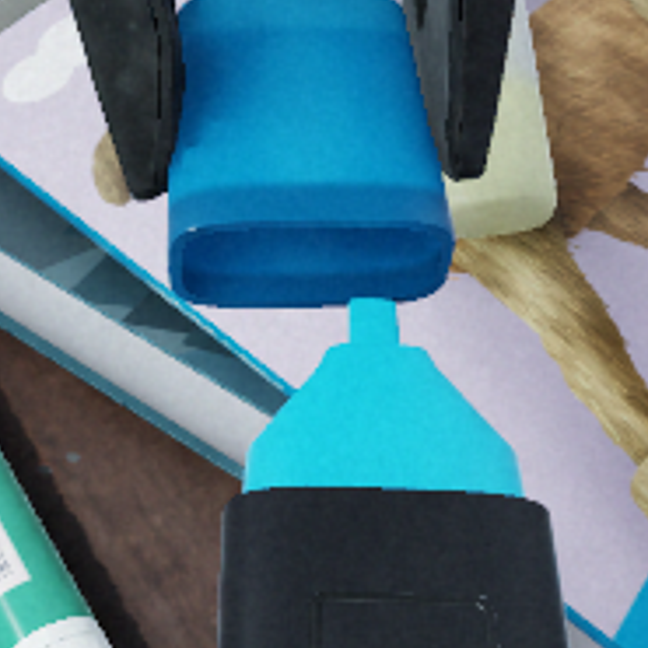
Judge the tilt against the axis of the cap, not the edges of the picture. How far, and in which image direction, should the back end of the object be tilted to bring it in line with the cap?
3° to the right
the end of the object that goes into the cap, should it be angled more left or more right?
left
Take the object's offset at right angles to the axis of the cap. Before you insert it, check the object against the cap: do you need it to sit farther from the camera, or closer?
Closer
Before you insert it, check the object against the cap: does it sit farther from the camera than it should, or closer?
Farther
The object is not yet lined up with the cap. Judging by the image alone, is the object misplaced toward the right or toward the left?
Toward the right
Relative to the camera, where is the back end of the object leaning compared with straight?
Toward the camera
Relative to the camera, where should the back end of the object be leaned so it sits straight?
Away from the camera
